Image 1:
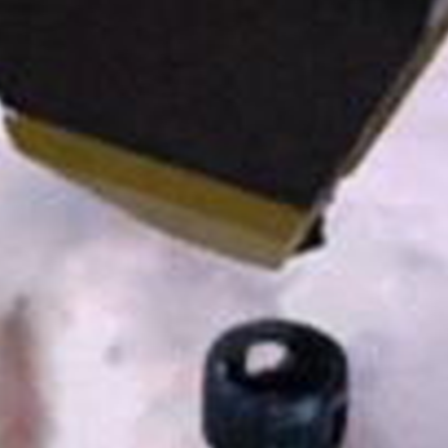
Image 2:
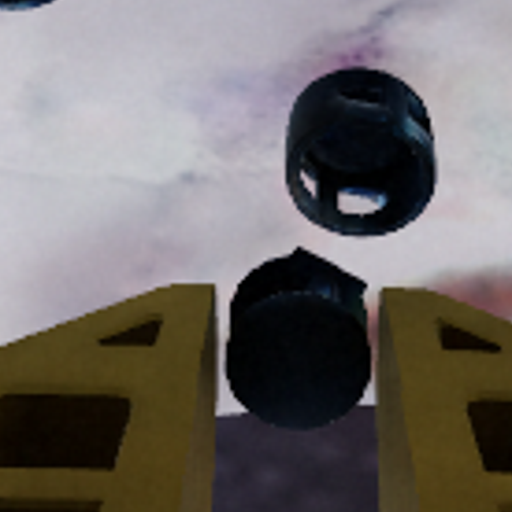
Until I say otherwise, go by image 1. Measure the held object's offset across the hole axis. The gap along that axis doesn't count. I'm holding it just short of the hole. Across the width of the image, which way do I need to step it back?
To the right.

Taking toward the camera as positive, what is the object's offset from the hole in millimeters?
-7.5 mm

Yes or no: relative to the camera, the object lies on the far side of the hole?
Yes

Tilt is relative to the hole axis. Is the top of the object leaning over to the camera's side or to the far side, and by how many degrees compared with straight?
To the camera's side, 7 degrees.

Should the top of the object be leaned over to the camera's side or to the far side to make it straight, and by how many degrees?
To the far side, 7 degrees.

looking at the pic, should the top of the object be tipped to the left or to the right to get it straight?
left
